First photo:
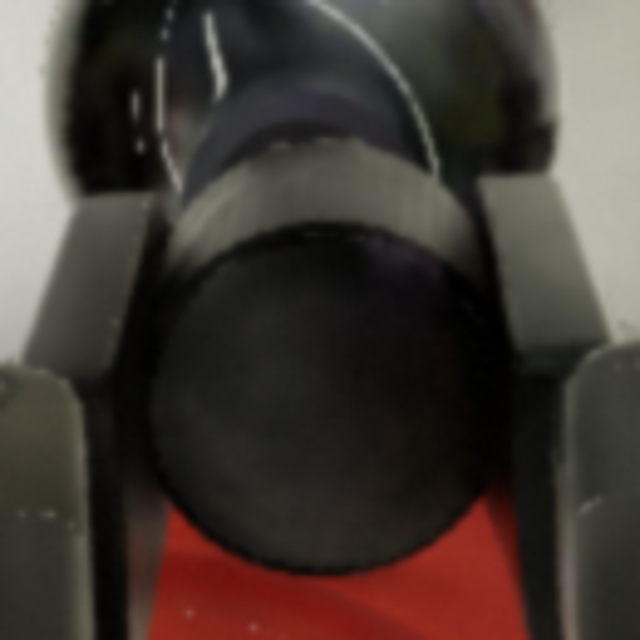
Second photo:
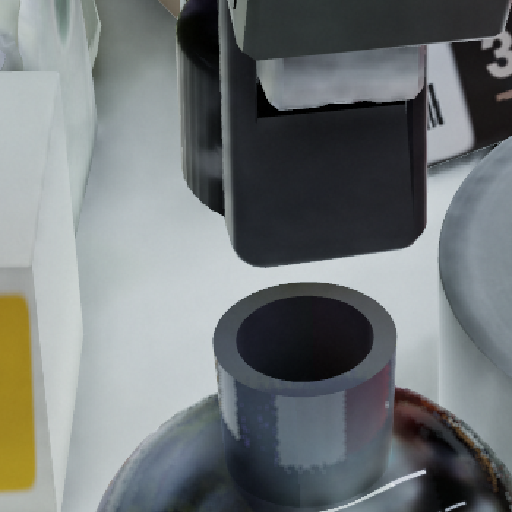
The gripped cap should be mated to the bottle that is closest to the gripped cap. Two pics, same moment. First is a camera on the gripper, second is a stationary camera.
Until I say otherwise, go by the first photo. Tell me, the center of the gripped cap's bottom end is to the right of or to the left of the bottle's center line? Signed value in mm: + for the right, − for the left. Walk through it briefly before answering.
Leading end at [324, 302], bottle at [301, 206]
Gap along the axis ≈ 24.5 mm
Pushed straight on, it lands at [322, 207]
Its miss has a component of 21.4 px to the right
Scale that way ≈ 10.81 px/mm
Offset = 21.4 / 10.81 = 2.0 mm
=> 2.0

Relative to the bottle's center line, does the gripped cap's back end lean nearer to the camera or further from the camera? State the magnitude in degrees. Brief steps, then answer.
If it were straight, the gripped cap would be seen about 20° from end-on
It's seen about 20° from end-on
Its back end leans 20 - 20 = 0°
=> 0°

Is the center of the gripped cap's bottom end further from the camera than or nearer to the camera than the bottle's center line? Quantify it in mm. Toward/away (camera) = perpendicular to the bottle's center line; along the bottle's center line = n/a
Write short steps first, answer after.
The first photo: leading end at [324, 302], bottle at [301, 206]
The second photo: leading end at [297, 163], bottle at [304, 337]
Let g be the gap along the axis, d the offset away from the first photo's camera, and s the offset to the right in the first photo
s ≈ 2.0 mm
In the first photo it looks 7.5 mm out along the axis: 0.3 g + 0.95 d - 0.02 s = 7.5
In the second photo it looks 20.4 mm out along the axis: 0.78 g + 0.08 d + 0.62 s = 20.4
Solving: g = 24.5 mm, d = 0.2 mm
=> 0.2 mm further
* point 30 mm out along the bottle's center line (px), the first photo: [299, 325]
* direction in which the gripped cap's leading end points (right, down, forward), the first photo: [-0.03, -0.14, 0.99]
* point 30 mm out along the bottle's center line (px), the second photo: [296, 134]
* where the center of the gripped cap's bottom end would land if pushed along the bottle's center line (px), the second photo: [303, 327]

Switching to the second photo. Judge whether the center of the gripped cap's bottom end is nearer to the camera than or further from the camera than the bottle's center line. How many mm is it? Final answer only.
2.0 mm further

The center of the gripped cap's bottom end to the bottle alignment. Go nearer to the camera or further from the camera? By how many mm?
2.0 mm nearer

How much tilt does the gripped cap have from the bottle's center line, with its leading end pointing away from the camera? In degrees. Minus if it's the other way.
0
